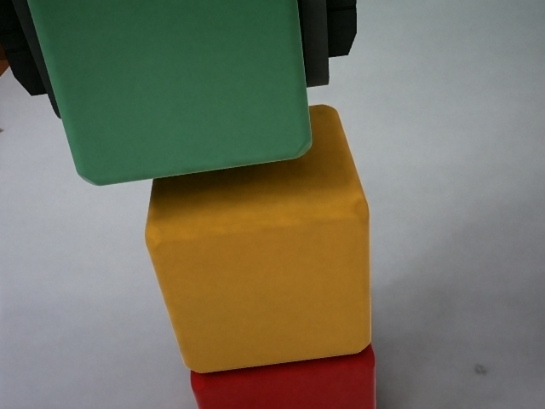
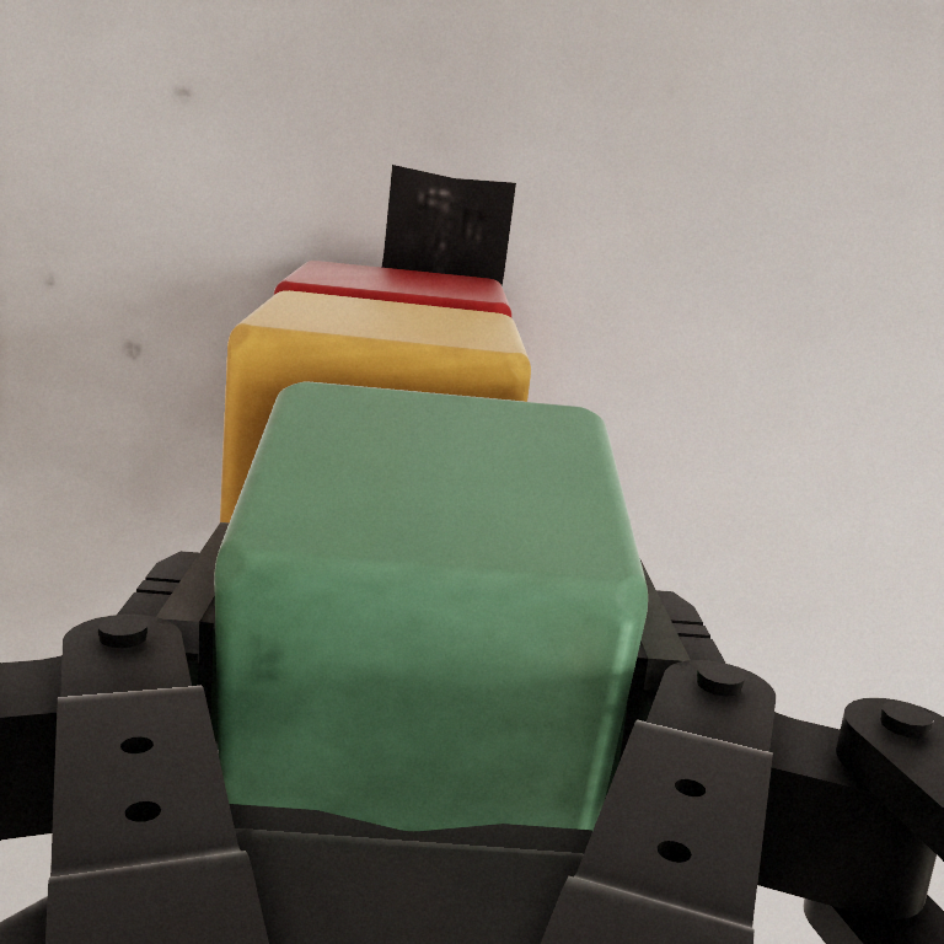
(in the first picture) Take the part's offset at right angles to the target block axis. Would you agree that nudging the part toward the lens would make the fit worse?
No

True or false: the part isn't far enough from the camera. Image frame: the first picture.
False

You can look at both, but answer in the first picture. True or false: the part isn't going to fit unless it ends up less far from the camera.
True

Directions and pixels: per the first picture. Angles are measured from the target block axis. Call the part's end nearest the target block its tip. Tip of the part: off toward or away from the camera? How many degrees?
Toward, 12°

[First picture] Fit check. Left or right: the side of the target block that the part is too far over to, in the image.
Left

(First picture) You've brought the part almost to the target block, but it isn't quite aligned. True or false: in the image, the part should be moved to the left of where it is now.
False

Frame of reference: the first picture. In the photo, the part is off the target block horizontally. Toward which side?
The left side
